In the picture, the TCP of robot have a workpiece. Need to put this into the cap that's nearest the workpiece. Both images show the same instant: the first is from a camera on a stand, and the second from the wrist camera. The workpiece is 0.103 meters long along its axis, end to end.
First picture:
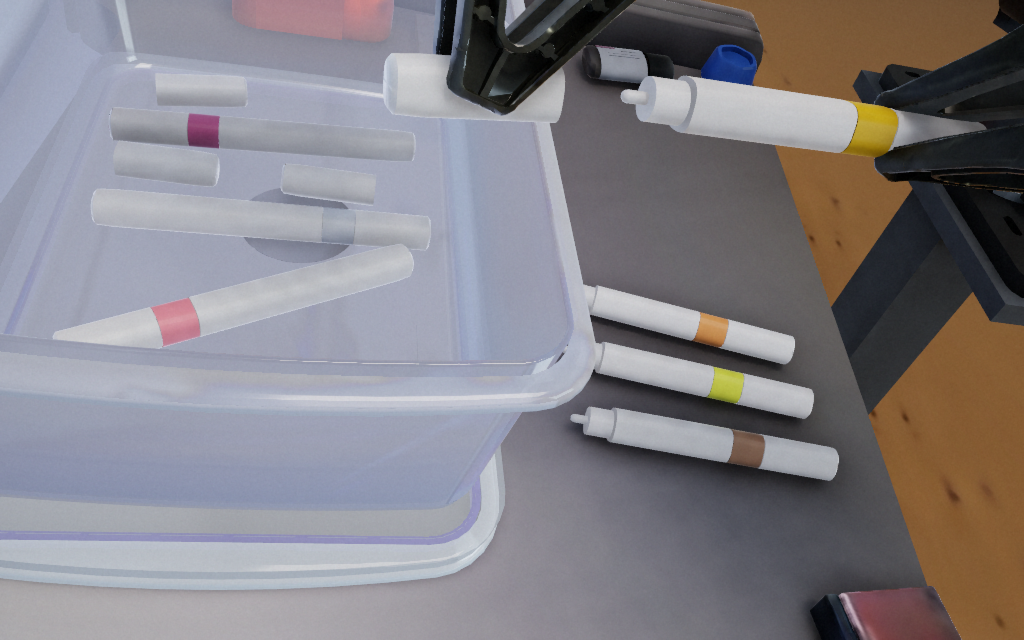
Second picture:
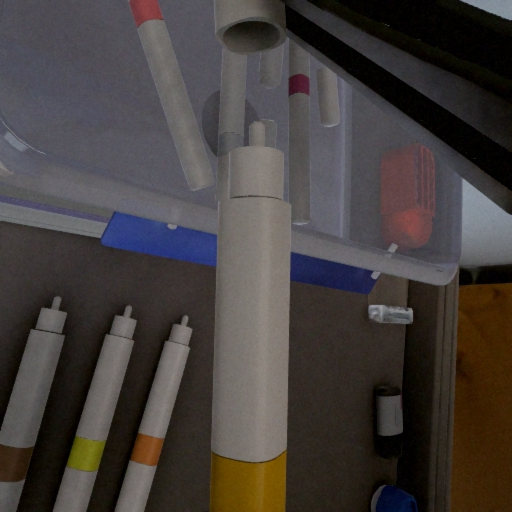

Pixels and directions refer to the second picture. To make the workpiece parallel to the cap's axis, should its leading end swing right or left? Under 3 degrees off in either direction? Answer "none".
Left

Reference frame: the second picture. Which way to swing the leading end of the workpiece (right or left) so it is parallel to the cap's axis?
Left
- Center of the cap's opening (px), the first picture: (553, 92)
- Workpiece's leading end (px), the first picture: (621, 95)
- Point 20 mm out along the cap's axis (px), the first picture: (634, 97)
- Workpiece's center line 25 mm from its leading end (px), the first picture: (716, 108)
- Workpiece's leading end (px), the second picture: (257, 121)
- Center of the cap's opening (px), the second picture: (251, 37)
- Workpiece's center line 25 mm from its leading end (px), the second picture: (254, 253)
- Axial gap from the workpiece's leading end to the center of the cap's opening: 16.5 mm
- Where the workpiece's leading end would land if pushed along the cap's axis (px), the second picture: (252, 36)
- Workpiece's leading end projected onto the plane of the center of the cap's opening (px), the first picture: (553, 91)

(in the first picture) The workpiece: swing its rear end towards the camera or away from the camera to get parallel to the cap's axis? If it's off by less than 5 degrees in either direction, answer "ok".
ok
